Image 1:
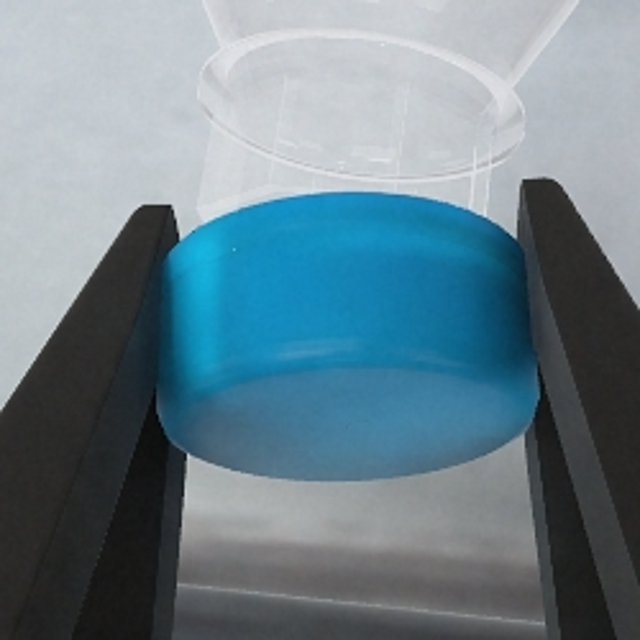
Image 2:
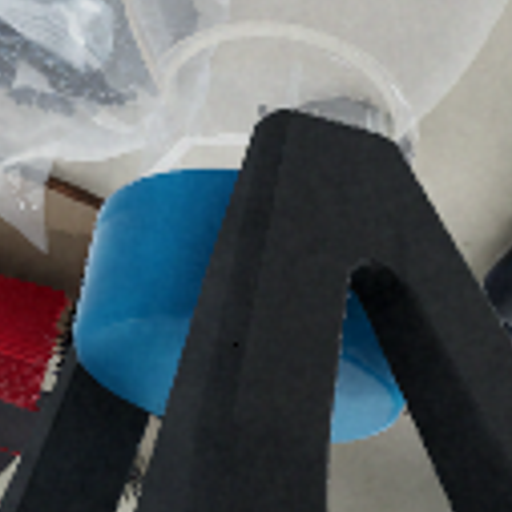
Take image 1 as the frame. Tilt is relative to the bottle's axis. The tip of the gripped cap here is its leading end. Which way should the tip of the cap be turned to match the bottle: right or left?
Right

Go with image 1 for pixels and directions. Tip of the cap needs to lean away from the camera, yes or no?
No
